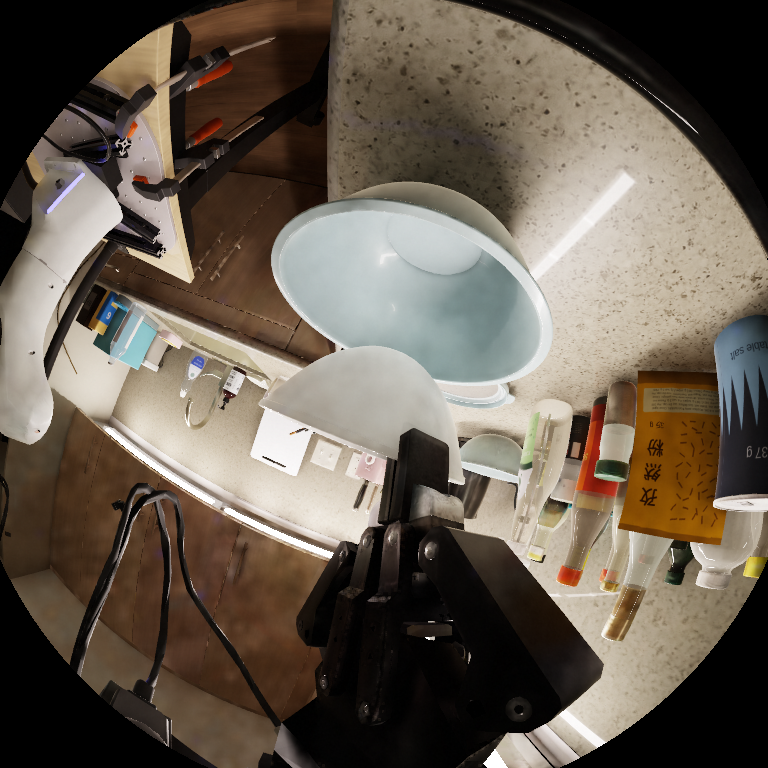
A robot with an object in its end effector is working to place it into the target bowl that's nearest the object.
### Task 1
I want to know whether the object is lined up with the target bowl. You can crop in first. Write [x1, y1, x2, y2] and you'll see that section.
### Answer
[120, 90, 590, 560]
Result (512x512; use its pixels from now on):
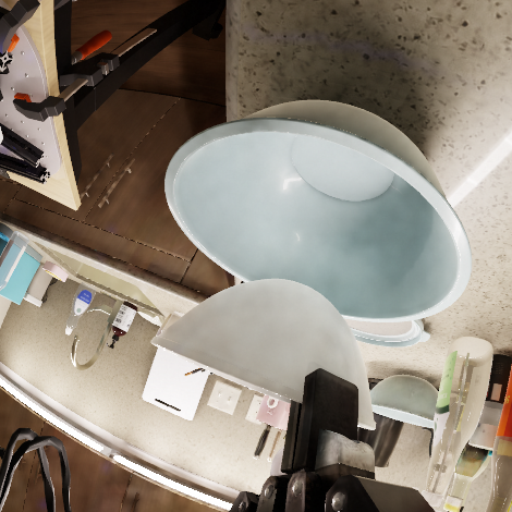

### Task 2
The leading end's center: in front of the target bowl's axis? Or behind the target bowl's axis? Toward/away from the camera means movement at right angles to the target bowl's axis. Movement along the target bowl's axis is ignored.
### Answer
Behind

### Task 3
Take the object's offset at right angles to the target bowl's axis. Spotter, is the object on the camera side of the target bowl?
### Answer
No

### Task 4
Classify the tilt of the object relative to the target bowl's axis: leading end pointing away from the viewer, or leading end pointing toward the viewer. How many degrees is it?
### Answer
Toward, 1°

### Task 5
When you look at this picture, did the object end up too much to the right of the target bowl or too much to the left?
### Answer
right

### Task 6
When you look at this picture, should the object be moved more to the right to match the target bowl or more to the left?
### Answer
left
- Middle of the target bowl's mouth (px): (307, 251)
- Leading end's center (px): (298, 292)
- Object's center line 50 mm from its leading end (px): (267, 372)
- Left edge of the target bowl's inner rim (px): (179, 206)
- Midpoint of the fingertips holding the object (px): (324, 383)
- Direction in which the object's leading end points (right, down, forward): [0.35, -0.90, 0.26]
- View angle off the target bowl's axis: 62°
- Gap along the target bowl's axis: 0.0222 m
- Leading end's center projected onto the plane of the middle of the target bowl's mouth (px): (310, 261)
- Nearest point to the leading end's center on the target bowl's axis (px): (295, 284)
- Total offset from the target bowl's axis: 0.0112 m
